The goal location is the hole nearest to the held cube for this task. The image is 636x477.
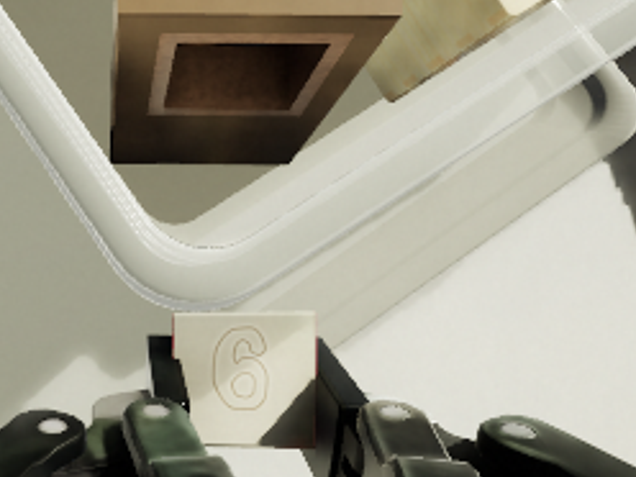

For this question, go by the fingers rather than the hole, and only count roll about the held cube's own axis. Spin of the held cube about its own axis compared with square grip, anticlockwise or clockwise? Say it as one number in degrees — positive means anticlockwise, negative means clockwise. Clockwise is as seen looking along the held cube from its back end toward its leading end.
9
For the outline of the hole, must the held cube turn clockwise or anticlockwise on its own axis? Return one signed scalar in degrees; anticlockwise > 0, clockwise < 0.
-9
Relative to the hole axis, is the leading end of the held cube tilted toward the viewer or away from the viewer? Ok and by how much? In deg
1° toward
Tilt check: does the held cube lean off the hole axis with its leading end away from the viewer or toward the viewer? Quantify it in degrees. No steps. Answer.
1° toward
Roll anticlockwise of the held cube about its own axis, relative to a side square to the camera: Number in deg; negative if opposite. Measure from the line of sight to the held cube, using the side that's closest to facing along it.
-3
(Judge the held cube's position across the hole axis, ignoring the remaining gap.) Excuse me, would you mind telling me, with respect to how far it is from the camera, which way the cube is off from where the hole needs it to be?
Too far from the camera
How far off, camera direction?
2 mm too far from the camera.
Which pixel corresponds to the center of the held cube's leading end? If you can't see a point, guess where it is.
(240, 319)
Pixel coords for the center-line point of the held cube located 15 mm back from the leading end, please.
(240, 382)
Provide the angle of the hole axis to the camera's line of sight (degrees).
64
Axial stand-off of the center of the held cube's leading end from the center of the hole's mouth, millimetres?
59 mm
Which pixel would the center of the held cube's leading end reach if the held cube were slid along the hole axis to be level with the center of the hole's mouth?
(238, 83)
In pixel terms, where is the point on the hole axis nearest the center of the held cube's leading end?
(239, 318)
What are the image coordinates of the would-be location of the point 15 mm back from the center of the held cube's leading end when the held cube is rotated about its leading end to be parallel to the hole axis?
(240, 382)
